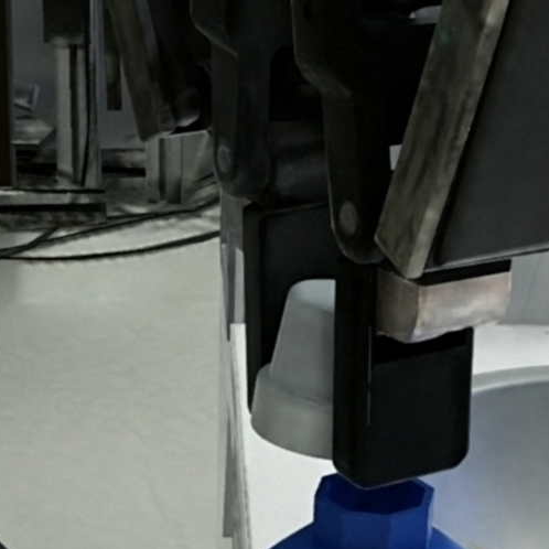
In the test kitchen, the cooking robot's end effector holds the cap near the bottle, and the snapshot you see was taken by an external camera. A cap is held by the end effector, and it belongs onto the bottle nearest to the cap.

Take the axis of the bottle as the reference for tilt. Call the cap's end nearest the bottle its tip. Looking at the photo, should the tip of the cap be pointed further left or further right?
It should be pointed further right.
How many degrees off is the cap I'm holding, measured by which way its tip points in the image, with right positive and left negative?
-7°
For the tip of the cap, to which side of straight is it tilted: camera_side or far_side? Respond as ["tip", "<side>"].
["tip", "camera_side"]
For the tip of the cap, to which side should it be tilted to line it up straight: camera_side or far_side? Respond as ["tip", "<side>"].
["tip", "far_side"]
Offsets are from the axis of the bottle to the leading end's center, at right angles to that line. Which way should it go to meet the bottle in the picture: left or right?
Right
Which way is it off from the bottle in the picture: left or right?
Left
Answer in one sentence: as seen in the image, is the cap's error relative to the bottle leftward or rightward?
Its error is leftward.
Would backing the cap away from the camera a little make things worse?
Yes
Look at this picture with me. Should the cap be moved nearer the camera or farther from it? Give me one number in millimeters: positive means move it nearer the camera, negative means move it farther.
+7.0 mm
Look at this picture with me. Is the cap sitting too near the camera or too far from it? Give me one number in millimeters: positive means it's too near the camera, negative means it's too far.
-7.0 mm
